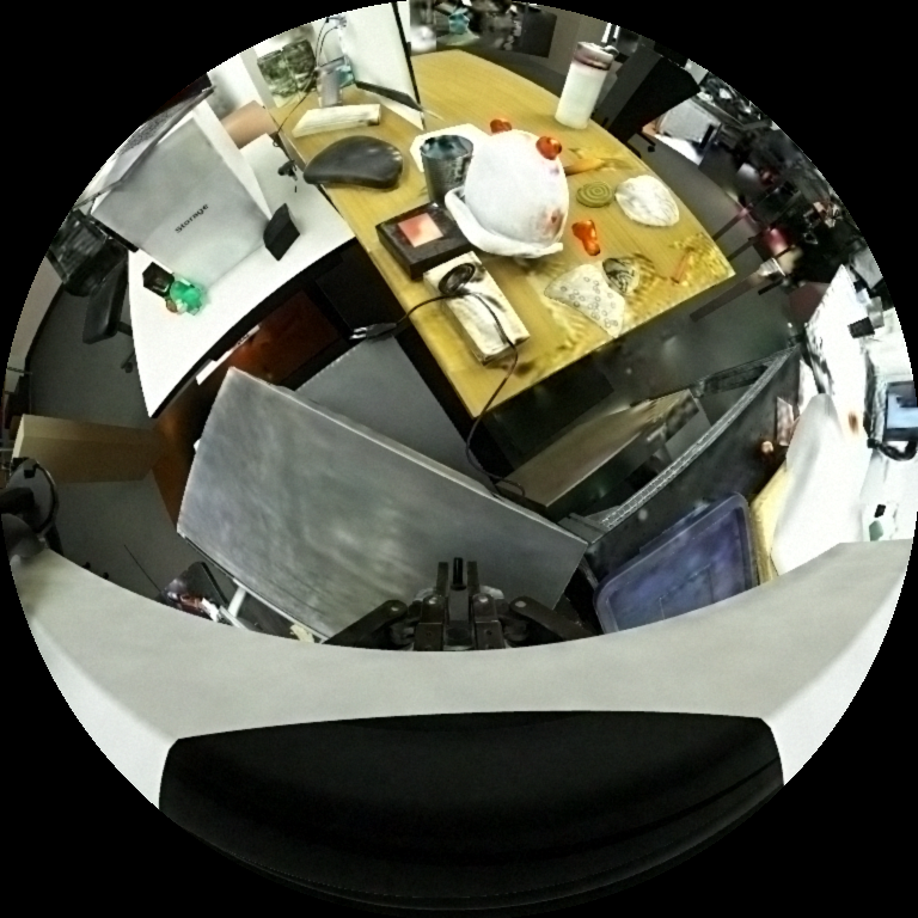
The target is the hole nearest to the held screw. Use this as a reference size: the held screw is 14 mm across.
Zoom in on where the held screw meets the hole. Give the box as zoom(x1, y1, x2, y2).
zoom(400, 550, 530, 680)
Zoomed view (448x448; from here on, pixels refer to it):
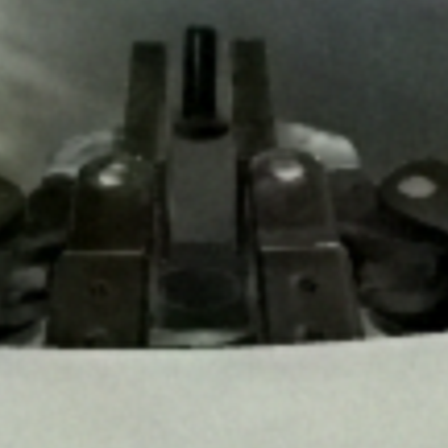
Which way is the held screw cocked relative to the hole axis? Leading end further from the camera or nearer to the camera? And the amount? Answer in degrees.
nearer, 6°
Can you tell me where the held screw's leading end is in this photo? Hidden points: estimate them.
(198, 138)
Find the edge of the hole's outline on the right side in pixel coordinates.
(237, 287)
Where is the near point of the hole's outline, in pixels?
(195, 307)
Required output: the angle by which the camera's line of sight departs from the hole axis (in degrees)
60°
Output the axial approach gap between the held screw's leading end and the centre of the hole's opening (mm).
34.4 mm
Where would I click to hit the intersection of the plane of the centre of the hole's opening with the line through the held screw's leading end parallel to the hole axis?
(195, 294)
